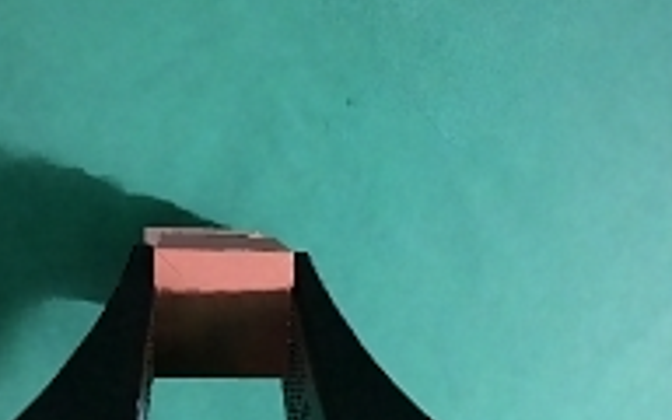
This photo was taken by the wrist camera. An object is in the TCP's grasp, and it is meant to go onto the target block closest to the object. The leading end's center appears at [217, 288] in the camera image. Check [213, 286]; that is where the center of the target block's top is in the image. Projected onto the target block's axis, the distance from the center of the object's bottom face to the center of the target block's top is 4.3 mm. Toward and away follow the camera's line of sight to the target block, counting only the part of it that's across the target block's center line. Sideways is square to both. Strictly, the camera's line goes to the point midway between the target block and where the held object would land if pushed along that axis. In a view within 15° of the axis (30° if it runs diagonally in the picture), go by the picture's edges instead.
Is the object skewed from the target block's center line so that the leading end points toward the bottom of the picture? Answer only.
No
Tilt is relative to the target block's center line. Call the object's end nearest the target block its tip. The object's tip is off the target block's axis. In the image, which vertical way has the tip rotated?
Up
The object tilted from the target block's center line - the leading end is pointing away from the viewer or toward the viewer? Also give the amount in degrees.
Away, 9.7°
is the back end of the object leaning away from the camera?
no
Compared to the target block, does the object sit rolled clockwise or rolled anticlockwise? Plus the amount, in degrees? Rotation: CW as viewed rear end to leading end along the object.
Anticlockwise, 0.8°
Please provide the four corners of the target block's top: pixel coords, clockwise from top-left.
[159, 231], [267, 234], [262, 336], [157, 340]
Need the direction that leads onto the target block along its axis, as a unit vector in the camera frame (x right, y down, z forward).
[-0.32, -0.14, 0.94]
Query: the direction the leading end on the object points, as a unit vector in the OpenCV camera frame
[-0.10, -0.19, 0.98]
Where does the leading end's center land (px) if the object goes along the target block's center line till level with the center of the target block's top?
[213, 286]
